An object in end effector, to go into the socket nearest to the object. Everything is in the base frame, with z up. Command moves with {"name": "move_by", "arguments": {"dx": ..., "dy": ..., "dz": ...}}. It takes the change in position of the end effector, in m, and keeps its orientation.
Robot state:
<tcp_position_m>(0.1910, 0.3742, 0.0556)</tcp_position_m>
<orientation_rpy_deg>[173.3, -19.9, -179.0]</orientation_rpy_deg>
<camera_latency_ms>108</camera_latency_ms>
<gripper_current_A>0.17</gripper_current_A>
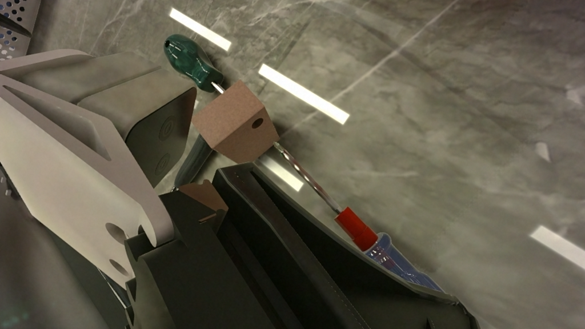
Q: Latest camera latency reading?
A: 108 ms

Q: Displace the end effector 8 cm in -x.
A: {"name": "move_by", "arguments": {"dx": -0.0800, "dy": 0.0000, "dz": 0.0000}}
